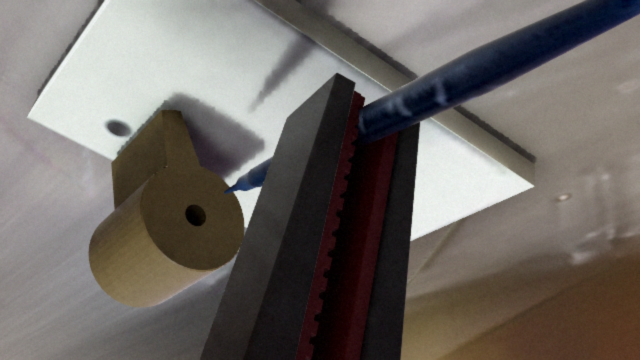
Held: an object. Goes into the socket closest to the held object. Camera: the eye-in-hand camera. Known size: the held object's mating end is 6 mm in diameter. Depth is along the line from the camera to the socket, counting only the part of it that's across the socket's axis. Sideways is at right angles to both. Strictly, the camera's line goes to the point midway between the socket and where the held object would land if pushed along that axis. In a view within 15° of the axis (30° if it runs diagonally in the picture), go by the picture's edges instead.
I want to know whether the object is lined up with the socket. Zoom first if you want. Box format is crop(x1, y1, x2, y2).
crop(160, 130, 310, 280)
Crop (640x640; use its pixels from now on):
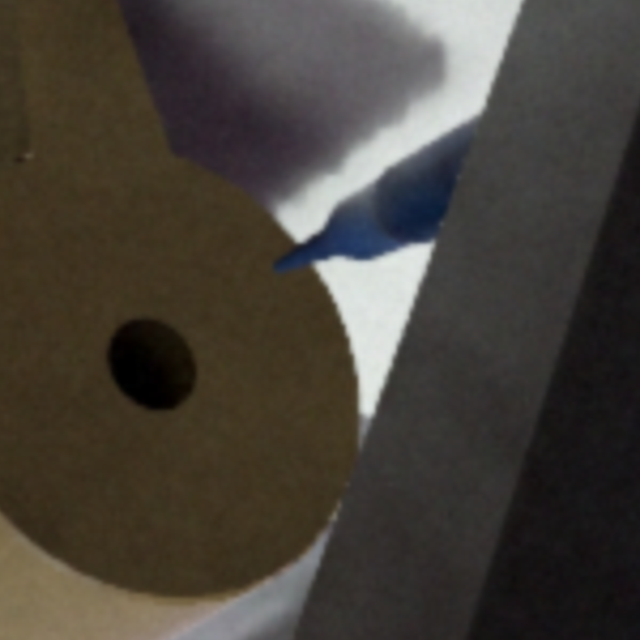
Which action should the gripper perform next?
Tilt the object's back end 4° up in the image and 17° farther from the camera, pivoting on its leading end. Move the object 6.9 mm closer to the camera. Then slide it straight in.
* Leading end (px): (279, 266)
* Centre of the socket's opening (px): (152, 364)
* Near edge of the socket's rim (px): (118, 389)
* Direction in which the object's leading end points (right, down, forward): [-0.46, 0.18, 0.87]
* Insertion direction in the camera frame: [-0.60, 0.39, 0.70]
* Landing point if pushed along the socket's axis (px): (209, 318)
